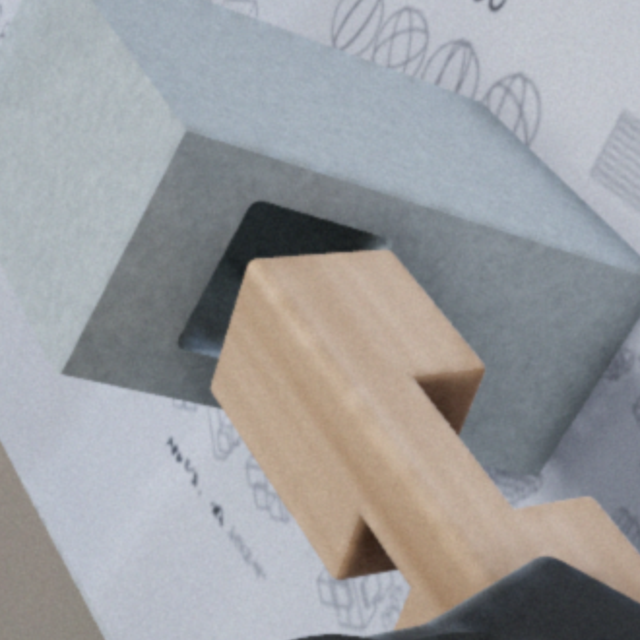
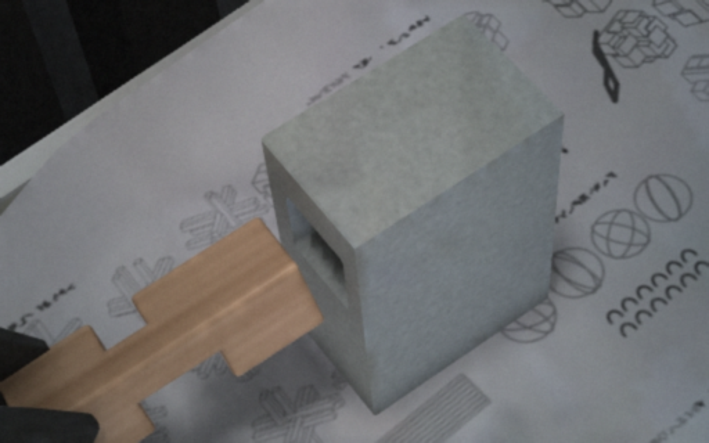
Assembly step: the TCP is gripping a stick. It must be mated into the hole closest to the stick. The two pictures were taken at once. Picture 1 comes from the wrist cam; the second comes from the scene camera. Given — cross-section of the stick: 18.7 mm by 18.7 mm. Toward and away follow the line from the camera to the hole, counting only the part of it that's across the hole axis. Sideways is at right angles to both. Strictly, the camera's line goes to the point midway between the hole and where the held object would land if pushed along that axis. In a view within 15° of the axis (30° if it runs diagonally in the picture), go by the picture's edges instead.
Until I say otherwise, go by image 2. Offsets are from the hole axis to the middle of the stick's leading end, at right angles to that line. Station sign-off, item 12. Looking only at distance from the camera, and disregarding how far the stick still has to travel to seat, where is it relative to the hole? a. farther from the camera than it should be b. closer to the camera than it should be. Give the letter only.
b
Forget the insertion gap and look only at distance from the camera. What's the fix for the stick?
Move it away from the camera.
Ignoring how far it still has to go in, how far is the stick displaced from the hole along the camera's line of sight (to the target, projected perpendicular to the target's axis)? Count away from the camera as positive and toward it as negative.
-1.7 mm
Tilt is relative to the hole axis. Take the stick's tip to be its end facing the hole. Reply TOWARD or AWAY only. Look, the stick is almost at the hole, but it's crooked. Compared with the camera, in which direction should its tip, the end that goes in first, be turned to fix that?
AWAY
